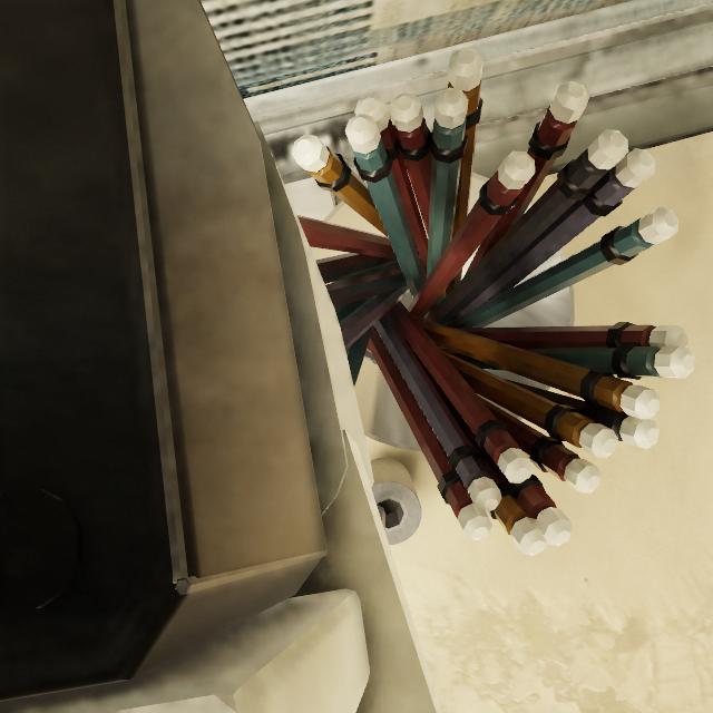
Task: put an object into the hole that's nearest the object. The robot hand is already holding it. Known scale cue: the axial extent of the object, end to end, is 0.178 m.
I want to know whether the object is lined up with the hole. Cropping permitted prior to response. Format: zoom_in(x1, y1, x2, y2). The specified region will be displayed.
zoom_in(330, 460, 450, 580)
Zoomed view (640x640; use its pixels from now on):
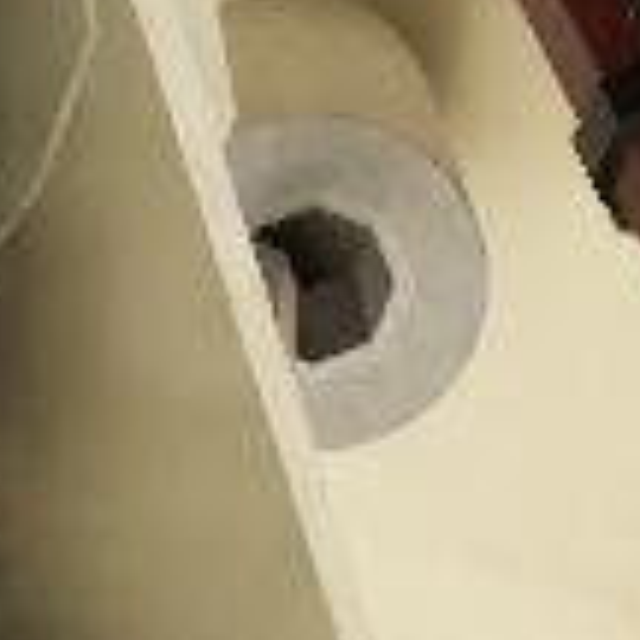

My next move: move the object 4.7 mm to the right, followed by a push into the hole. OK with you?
No. Swing the object's rear end 4° to the right and 5° further from the camera, pivoting on its leading end. Then make that move, and guide it straight in.

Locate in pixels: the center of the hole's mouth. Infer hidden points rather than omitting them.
(314, 285)

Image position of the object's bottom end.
(250, 283)

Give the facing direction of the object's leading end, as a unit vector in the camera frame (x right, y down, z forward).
[0.06, -0.03, 1.00]

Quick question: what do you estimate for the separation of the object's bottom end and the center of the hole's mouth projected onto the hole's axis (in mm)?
1.4 mm

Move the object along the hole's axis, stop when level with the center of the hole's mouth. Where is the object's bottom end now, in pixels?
(249, 277)

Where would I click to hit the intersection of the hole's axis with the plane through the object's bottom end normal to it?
(315, 291)
